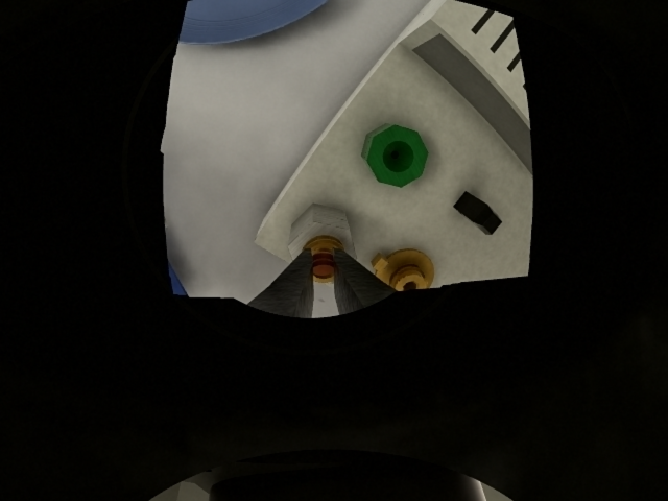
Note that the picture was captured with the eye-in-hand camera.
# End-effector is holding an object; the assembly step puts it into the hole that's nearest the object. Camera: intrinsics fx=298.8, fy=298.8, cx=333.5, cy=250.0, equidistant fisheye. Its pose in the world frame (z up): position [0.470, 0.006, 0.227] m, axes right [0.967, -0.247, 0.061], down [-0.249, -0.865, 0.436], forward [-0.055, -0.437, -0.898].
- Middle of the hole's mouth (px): x=323, y=266
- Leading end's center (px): x=322, y=257
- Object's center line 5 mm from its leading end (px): x=322, y=266
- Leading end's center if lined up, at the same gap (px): x=324, y=272
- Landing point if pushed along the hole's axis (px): x=321, y=251
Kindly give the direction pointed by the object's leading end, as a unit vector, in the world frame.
[0.12, 0.51, -0.85]
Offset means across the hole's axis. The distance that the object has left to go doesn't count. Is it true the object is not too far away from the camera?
Yes
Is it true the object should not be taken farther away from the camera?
No
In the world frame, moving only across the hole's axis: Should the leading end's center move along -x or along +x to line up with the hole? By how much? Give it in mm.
1.2 mm -x
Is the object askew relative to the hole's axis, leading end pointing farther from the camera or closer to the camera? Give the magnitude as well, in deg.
31.5 degrees closer
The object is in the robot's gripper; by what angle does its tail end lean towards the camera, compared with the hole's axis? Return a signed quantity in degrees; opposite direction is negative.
-31.5
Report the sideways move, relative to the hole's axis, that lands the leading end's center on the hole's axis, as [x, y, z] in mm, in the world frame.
[-1.2, -8.0, 0.0]
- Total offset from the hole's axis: 8.1 mm
